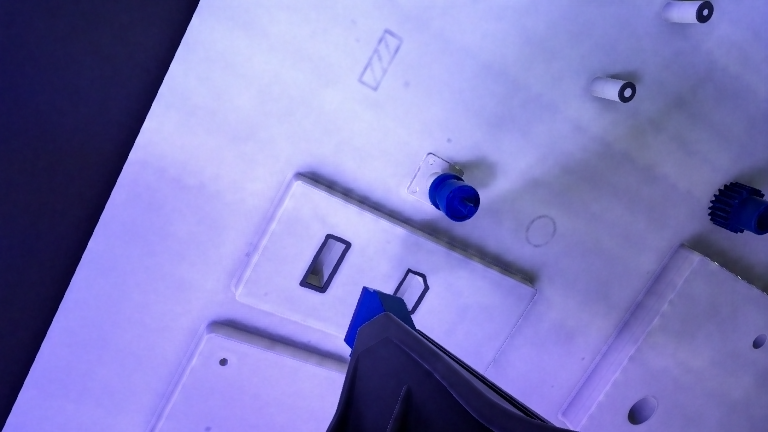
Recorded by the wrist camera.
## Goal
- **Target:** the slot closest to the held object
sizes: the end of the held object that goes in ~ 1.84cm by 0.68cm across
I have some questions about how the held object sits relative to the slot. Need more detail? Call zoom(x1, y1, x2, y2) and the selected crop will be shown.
zoom(280, 200, 450, 370)
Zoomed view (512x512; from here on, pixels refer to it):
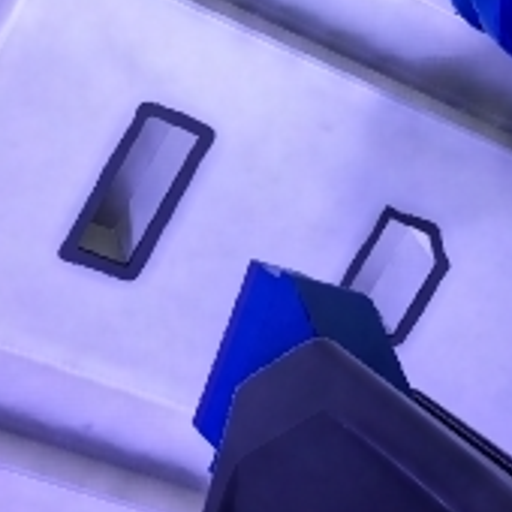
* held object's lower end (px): (248, 348)
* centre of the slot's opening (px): (138, 192)
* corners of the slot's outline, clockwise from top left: (149, 114), (202, 136), (128, 268), (74, 247)
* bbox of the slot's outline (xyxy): [74, 114, 202, 268]
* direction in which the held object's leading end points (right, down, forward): [-0.43, -0.17, 0.89]
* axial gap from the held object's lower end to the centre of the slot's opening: 34.8 mm

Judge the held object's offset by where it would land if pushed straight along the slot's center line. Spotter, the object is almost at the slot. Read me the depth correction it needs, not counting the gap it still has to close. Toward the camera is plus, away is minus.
+3.8 mm

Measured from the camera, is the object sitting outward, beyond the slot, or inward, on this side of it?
Outward

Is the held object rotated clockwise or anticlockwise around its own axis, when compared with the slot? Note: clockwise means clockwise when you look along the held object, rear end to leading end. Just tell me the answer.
anticlockwise

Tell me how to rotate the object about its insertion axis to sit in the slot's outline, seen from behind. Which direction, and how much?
Clockwise, 4.7 degrees

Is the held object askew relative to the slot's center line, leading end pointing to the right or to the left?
left

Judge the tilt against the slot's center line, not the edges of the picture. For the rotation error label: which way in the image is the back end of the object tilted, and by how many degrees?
Right, 12.0°

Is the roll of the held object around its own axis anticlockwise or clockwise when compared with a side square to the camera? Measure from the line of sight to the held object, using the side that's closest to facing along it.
anticlockwise
